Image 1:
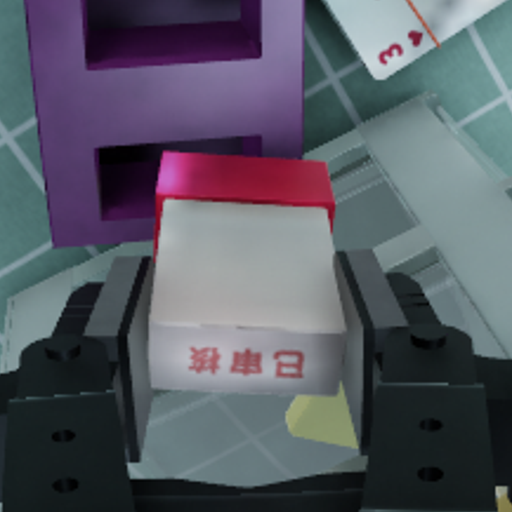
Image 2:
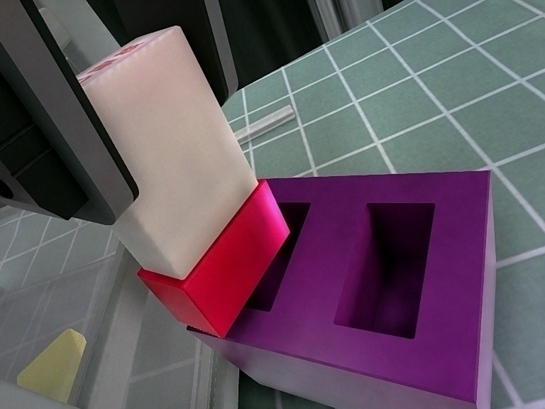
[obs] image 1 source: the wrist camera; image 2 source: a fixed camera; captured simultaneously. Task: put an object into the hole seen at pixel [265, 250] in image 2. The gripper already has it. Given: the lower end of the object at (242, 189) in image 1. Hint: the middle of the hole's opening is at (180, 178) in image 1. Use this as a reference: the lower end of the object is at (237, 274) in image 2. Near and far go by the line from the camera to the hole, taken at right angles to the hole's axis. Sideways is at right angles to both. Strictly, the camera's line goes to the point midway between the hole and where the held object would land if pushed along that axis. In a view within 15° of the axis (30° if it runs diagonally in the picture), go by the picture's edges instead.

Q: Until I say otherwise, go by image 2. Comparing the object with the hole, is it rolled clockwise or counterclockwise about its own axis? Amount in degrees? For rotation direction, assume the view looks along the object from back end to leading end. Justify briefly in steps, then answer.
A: Across its leading end, its midline runs from (199, 330) to (268, 228)
Matched to the hole, that would run from (203, 331) to (264, 228)
So it's rolled about 5° clockwise
Answer: clockwise, 5°

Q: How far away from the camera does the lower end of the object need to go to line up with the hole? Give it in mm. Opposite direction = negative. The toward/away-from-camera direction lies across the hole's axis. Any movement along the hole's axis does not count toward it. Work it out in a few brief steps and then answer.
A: Image 2: leading end at (237, 274), hole at (265, 250)
Image 1: leading end at (242, 189), hole at (180, 178)
Let g be the gap along the axis, d the offset away from image 2's camera, and s the offset to the right in image 2
s ≈ -11.4 mm
In image 2 it looks -0.4 mm out along the axis: 0.7 g + 0.72 d + 0.05 s = -0.4
In image 1 it looks 13.6 mm across the axis (right is positive): -0.66 d - 0.75 s = 13.6
Solving: g = 8.1 mm, d = -7.7 mm
Answer: 7.7

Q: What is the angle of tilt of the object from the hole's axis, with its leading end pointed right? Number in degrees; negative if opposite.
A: -7

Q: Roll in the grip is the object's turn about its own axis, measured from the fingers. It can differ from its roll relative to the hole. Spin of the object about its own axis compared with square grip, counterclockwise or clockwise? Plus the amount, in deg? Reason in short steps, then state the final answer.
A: Across its leading end, its midline runs from (199, 330) to (268, 228)
Square in the fingers, that would run from (204, 331) to (263, 228)
So it's rolled about 6° clockwise
Answer: clockwise, 6°

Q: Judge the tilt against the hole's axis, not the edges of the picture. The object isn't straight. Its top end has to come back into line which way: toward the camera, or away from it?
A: toward

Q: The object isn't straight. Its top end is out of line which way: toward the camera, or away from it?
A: away

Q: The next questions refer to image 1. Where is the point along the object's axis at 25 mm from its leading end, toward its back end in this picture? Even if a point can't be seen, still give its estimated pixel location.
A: (243, 244)

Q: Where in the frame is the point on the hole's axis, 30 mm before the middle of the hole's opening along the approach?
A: (193, 243)

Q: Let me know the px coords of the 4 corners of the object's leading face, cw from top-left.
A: (162, 150), (326, 160), (318, 226), (160, 217)

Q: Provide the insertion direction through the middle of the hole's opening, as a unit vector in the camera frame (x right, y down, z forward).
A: [-0.17, -0.39, 0.91]

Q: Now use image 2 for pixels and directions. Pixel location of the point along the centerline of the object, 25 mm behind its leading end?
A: (196, 212)

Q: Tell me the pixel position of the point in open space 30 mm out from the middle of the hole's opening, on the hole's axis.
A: (218, 188)

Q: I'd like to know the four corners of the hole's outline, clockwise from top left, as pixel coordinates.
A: (262, 202), (311, 202), (270, 312), (216, 301)

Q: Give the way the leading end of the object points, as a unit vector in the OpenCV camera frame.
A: [0.35, 0.74, 0.58]

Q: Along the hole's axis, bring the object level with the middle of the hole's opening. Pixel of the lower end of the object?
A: (249, 288)

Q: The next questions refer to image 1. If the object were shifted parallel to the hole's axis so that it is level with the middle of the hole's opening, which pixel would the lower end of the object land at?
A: (237, 174)
